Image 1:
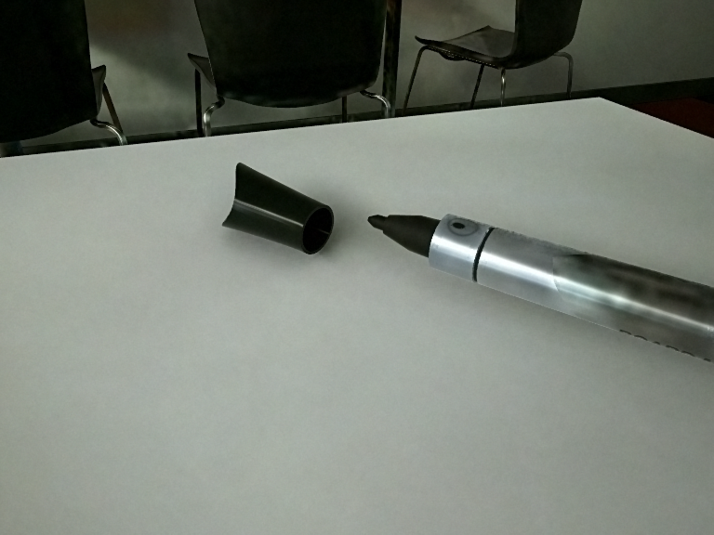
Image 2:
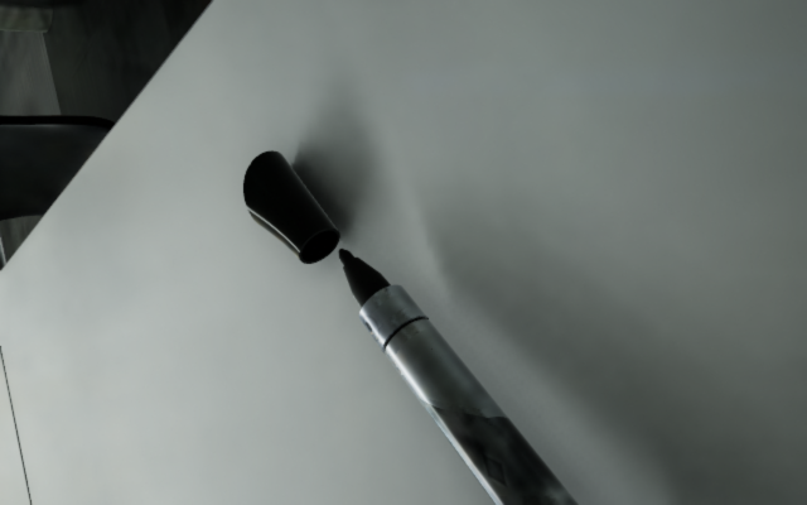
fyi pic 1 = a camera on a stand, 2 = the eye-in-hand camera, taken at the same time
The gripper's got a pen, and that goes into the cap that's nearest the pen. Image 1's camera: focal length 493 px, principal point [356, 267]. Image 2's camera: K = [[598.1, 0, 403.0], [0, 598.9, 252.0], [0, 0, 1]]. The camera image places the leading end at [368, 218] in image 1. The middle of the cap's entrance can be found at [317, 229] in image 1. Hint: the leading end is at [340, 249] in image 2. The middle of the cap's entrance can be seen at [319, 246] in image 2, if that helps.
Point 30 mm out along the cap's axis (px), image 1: [404, 267]
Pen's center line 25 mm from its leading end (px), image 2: [384, 307]
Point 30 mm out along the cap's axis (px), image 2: [371, 311]
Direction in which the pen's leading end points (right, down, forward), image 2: [-0.56, -0.66, 0.51]
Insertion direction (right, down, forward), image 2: [-0.59, -0.67, 0.45]
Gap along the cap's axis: 11 mm
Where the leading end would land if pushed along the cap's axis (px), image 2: [320, 225]
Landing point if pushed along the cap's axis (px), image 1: [337, 206]
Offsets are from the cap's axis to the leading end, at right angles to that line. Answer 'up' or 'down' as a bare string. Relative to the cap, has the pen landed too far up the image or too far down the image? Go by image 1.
up
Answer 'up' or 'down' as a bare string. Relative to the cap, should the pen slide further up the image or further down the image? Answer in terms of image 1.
down
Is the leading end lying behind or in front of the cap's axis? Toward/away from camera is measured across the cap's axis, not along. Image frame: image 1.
Behind
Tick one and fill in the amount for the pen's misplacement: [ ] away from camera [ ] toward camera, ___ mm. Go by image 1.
Away from camera, 5 mm
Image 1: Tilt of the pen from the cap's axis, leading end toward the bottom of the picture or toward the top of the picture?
Down
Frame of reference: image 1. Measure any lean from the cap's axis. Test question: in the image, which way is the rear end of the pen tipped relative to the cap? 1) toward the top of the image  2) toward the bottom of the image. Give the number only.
1
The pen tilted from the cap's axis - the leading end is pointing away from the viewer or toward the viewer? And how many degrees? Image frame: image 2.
3.6° away
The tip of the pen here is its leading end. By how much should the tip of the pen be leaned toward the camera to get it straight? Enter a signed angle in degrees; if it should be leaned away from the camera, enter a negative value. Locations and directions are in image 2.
3.6°
